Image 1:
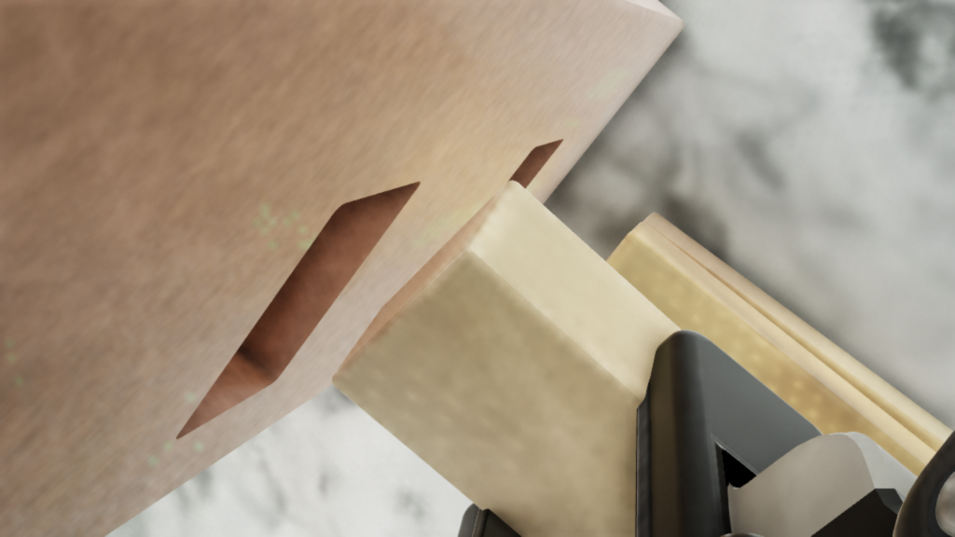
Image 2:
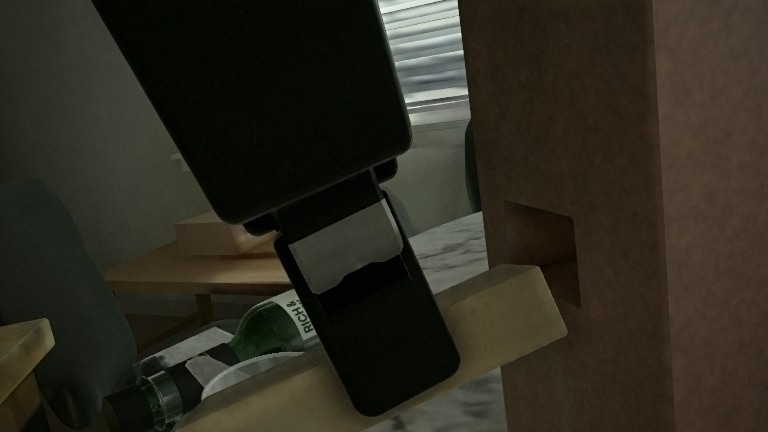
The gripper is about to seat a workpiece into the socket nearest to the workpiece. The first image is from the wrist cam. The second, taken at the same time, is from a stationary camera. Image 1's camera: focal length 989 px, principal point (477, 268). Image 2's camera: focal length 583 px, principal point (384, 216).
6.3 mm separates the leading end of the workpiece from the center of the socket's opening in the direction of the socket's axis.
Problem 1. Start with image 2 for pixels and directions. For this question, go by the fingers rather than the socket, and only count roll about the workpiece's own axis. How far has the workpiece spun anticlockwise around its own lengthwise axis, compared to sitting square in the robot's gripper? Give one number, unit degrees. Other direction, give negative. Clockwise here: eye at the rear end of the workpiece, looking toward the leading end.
12
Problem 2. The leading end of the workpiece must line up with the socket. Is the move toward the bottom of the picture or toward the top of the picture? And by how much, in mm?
9.5 mm up
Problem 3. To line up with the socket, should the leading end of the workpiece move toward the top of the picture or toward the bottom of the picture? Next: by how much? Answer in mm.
9.5 mm up
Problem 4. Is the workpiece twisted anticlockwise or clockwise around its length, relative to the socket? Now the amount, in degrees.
15° anticlockwise
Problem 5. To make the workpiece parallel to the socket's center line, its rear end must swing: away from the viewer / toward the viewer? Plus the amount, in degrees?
10° toward
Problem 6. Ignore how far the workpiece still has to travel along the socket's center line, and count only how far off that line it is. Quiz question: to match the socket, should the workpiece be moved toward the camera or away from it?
Away from it
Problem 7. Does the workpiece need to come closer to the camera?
No.
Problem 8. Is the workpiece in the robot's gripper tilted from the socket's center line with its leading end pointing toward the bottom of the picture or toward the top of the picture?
Up
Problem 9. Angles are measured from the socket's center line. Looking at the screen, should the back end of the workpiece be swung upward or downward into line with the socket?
upward
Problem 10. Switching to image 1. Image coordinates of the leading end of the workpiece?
(418, 280)
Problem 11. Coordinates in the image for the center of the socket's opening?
(302, 306)
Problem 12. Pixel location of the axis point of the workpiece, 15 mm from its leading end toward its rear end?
(526, 374)
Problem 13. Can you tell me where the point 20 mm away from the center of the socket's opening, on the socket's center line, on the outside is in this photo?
(454, 442)
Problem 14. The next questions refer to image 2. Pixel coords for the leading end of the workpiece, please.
(533, 295)
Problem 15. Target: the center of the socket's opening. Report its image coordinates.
(538, 249)
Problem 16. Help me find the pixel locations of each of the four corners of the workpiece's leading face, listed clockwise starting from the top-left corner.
(502, 262), (539, 264), (570, 334), (528, 320)
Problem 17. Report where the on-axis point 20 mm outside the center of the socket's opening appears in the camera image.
(457, 268)
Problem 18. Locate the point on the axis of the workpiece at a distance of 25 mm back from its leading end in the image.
(427, 343)
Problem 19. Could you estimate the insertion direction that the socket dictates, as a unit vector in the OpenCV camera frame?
[0.95, -0.19, 0.25]
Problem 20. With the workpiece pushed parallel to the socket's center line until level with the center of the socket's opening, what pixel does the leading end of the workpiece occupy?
(559, 288)
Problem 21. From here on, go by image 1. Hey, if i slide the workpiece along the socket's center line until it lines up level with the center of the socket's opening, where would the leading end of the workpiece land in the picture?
(372, 240)
